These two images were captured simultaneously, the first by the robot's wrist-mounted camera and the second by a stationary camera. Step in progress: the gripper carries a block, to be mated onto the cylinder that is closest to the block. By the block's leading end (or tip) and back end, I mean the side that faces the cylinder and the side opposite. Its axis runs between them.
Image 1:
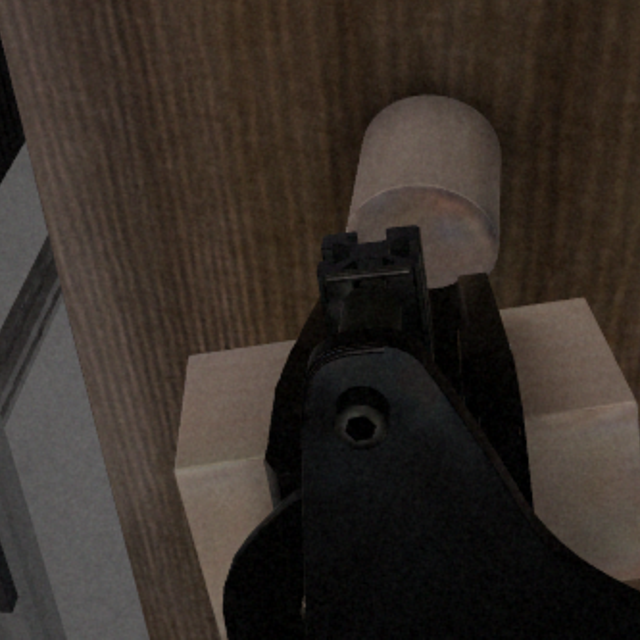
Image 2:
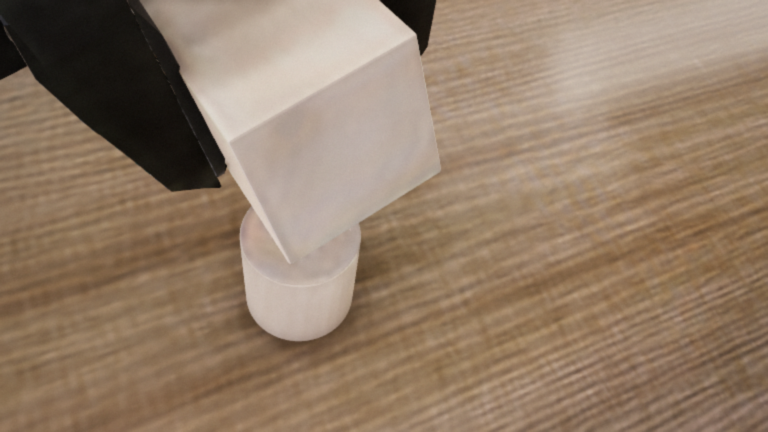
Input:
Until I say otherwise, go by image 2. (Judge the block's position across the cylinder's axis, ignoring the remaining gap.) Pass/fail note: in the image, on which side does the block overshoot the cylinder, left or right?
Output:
Left

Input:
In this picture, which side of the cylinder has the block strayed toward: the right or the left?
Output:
It has strayed toward the left.

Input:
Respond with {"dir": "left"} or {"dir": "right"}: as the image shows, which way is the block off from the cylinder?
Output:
{"dir": "left"}

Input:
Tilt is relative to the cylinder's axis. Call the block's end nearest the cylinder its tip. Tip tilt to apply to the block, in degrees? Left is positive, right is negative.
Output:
+16°

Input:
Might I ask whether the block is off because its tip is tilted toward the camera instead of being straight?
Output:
Yes

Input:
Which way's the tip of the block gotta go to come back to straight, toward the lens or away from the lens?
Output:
Away

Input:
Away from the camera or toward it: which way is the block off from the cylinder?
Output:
toward

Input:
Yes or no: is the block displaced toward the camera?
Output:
Yes

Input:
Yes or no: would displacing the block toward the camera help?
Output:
No
